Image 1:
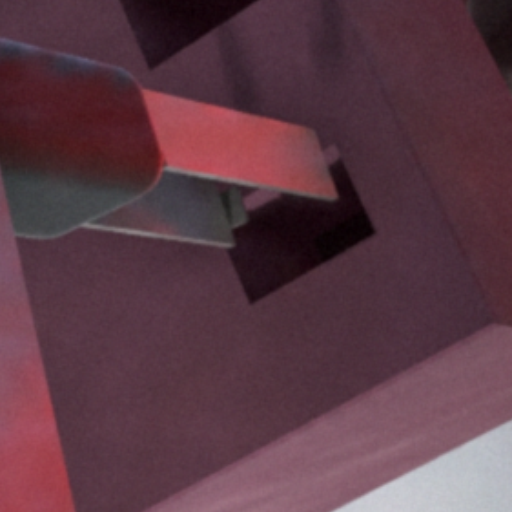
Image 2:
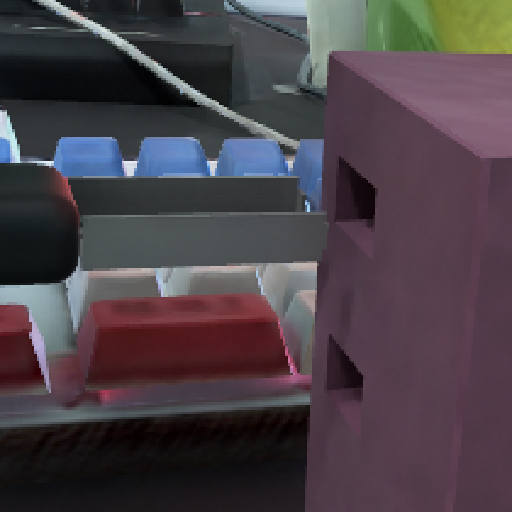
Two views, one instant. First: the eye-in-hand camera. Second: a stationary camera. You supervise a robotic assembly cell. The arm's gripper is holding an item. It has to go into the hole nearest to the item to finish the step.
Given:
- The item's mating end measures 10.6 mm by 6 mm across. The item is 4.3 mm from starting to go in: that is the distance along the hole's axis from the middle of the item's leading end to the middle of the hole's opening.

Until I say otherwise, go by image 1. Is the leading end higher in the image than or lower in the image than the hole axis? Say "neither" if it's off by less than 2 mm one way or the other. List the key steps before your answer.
Leading end at (274, 189), hole at (292, 224)
Gap along the axis ≈ 4.3 mm
Pushed straight in, it lands at (300, 195)
Its miss has a component of 30.4 px up in the image
Scale that way ≈ 12.08 px/mm
Offset = 30.4 / 12.08 = 2.5 mm
Answer: higher

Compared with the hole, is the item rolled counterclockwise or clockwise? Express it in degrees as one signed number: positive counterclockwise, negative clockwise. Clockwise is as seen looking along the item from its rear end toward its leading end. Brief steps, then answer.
Across its leading end, its midline runs from (262, 155) to (286, 223)
Matched to the hole, that would run from (259, 157) to (289, 222)
So it's rolled about 6° clockwise
Answer: -6

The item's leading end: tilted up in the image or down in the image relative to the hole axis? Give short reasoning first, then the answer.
Leading end at (274, 189)
30 mm back along its center line: (70, 151)
If it were straight, that would be at (67, 139)
The difference has a component of 11.6 px down in the image
At about 14.06 px/mm, that's 11.6 / 14.06 = 0.8 mm
Its rear end leans asin(0.8 / 30) = 2° that way, so its leading end points up in the image
Answer: up

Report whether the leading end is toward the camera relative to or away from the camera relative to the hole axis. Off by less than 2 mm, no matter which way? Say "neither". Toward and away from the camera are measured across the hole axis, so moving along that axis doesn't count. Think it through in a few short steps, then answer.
Image 1: leading end at (274, 189), hole at (292, 224)
Image 2: leading end at (313, 217), hole at (354, 206)
Let g be the gap along the axis, d the offset away from image 1's camera, and s the offset downward in image 1
s ≈ -2.5 mm
In image 1 it looks 1.9 mm out along the axis: 0.49 g + 0.87 d + 0.01 s = 1.9
In image 2 it looks 4.8 mm out along the axis: 0.94 g - 0.17 d - 0.29 s = 4.8
Solving: g = 4.3 mm, d = -0.2 mm
Answer: neither

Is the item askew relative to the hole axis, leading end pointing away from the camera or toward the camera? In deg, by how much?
away, 1°
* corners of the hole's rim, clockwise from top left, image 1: (212, 217), (334, 143), (376, 233), (250, 305)
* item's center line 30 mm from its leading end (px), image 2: (39, 222)
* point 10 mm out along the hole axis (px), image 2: (270, 209)
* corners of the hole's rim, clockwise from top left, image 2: (338, 155), (377, 188), (372, 259), (334, 221)
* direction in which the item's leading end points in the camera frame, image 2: [0.89, -0.06, 0.45]
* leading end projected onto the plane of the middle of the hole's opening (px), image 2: (348, 216)
